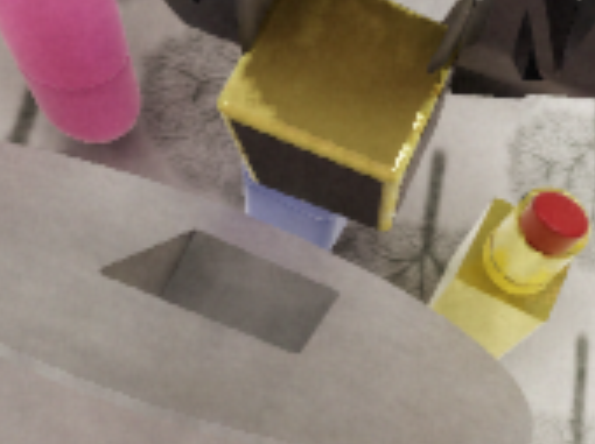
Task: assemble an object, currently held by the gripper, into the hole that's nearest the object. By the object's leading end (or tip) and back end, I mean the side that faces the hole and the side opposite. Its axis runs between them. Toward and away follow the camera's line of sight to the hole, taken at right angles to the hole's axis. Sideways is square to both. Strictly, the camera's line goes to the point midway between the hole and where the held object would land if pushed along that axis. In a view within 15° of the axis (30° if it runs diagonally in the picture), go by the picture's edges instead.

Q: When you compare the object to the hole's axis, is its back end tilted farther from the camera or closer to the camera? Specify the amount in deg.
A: 19° farther
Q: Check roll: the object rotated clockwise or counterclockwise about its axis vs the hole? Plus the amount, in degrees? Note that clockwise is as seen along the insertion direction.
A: 2° clockwise
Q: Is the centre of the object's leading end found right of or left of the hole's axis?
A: right
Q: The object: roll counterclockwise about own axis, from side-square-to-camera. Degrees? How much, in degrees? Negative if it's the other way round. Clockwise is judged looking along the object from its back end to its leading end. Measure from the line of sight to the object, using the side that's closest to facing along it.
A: -8
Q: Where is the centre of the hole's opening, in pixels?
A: (240,283)
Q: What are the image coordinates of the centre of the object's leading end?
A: (313,182)
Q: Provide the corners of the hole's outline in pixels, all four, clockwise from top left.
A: (93,271), (195,228), (340,292), (298,355)
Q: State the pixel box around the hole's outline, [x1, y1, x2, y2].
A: [93, 228, 340, 355]
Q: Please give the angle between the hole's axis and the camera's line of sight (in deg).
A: 74
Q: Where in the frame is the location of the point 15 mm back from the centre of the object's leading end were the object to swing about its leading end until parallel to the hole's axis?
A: (366,82)
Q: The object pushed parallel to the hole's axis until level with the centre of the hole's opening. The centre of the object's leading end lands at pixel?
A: (257,291)
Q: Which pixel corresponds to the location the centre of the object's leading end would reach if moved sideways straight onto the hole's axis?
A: (297,174)
